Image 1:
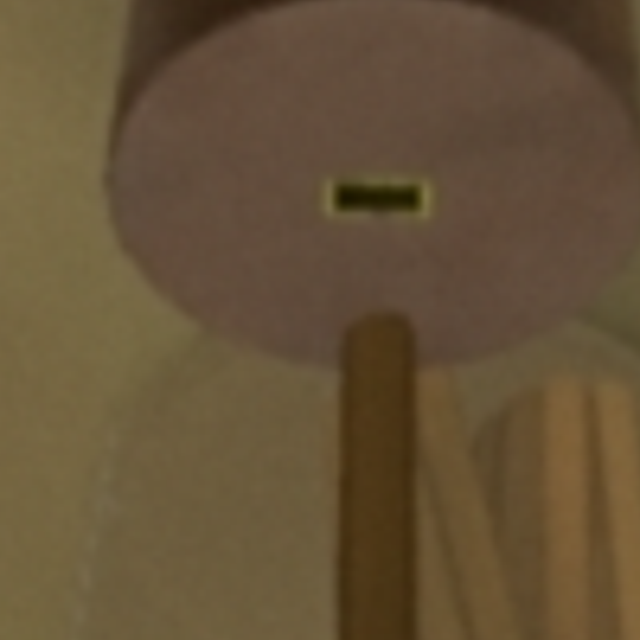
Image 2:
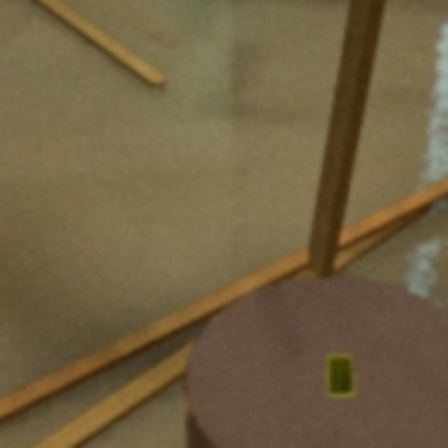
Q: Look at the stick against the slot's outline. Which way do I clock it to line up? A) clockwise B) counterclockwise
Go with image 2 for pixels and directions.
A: A

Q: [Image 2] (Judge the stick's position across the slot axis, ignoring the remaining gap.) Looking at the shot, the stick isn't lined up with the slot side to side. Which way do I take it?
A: Right

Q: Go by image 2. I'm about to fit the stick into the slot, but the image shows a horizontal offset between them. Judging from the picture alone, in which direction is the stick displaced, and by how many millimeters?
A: Left, 4 mm.

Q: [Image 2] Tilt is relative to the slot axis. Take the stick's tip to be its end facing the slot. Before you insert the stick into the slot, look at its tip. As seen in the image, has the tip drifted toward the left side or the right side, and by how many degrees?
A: The left side, 5 degrees
